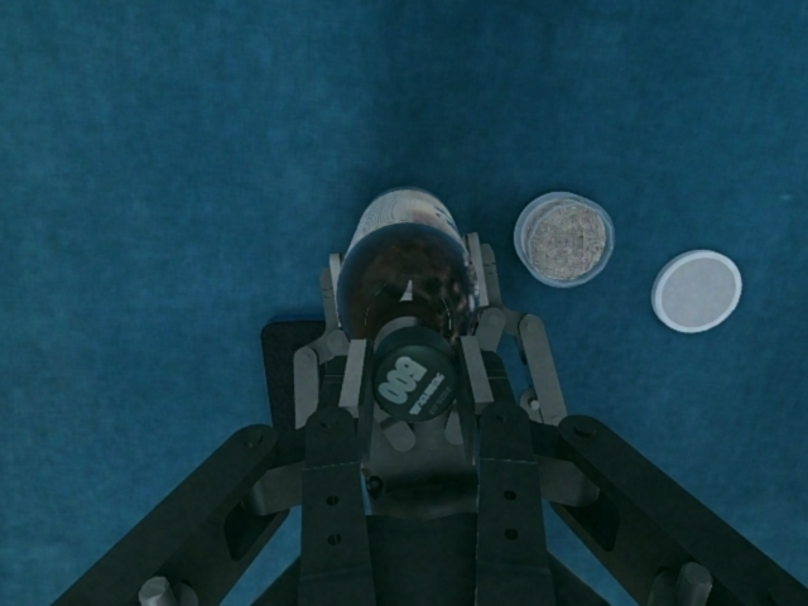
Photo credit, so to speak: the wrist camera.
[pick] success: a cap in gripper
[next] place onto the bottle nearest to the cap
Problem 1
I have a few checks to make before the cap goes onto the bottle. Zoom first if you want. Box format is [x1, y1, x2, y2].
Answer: [340, 270, 470, 400]
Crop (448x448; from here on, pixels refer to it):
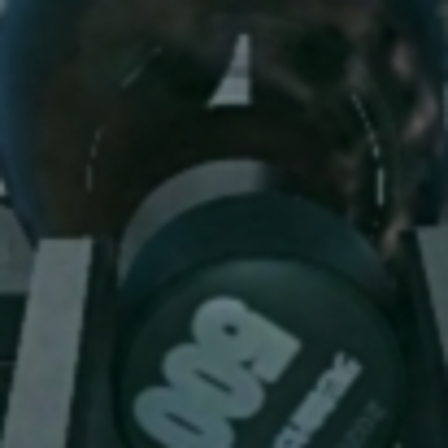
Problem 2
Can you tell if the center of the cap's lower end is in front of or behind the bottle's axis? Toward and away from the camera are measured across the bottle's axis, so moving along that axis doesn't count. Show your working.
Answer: Leading end at (256, 322), bottle at (237, 270)
Gap along the axis ≈ 4.3 mm
Pushed straight on, it lands at (255, 303)
Its miss has a component of 33.7 px away from the viewer
Scale that way ≈ 8.99 px/mm
Offset = 33.7 / 8.99 = 3.7 mm
=> behind
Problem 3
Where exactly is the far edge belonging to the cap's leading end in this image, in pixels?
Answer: (259, 447)
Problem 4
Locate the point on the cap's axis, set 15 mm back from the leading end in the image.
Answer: (259, 393)
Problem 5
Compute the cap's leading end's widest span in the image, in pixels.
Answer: 281 px
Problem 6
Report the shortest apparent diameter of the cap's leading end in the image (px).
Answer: 254 px
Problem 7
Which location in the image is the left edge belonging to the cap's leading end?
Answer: (115, 326)
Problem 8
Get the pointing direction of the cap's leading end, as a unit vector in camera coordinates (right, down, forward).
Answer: [0.00, -0.33, 0.95]
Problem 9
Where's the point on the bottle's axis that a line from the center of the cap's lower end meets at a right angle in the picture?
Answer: (237, 288)
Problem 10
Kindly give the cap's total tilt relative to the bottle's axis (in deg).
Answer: 0°
